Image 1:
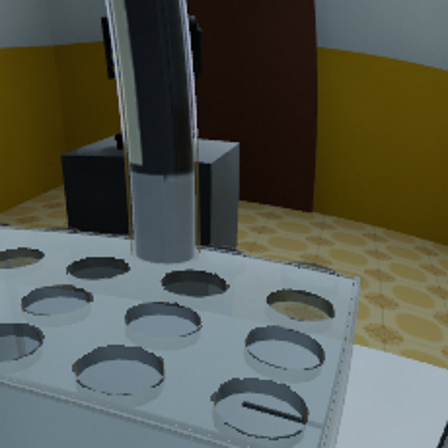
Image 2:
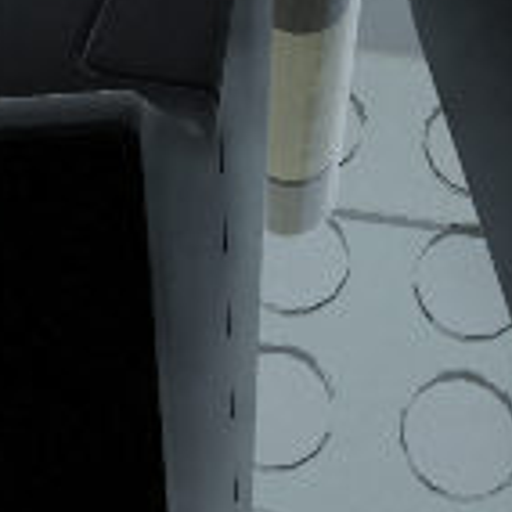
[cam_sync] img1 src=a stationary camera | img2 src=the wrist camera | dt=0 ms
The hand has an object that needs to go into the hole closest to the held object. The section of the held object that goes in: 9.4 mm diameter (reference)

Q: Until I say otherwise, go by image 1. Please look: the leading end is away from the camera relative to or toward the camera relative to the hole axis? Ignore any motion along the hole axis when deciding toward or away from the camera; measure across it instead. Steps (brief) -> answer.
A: Image 1: leading end at (165, 253), hole at (163, 319)
Image 2: leading end at (288, 196), hole at (292, 254)
Let g be the gap along the axis, d the offset away from image 1's camera, and s the offset to the right in image 1
s ≈ 0.2 mm
In image 1 it looks 9.2 mm out along the axis: 0.89 g + 0.45 d = 9.2
In image 2 it looks 5.6 mm out along the axis: 0.36 g - 0.9 d - 0.24 s = 5.6
Solving: g = 11.2 mm, d = -1.8 mm
Final answer: Toward
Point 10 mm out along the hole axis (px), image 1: (163, 257)
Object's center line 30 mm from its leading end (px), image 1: (149, 31)
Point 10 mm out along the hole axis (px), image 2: (294, 217)
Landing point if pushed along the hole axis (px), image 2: (287, 239)
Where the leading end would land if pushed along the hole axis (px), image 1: (164, 325)
